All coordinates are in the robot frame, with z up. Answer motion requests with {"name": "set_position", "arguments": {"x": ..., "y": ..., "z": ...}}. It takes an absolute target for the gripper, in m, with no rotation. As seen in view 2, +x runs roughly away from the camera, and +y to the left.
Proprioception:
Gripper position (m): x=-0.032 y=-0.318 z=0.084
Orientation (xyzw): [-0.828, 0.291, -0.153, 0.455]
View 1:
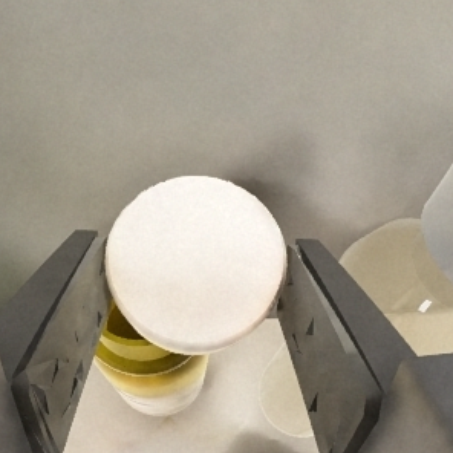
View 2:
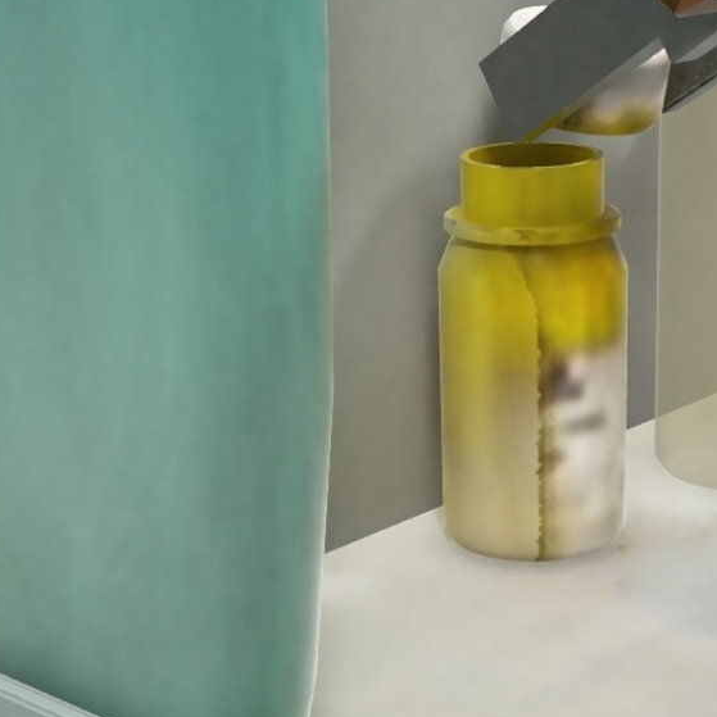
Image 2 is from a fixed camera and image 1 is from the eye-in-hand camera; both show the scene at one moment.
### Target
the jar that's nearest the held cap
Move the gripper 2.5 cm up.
{"name": "set_position", "arguments": {"x": -0.032, "y": -0.318, "z": 0.109}}
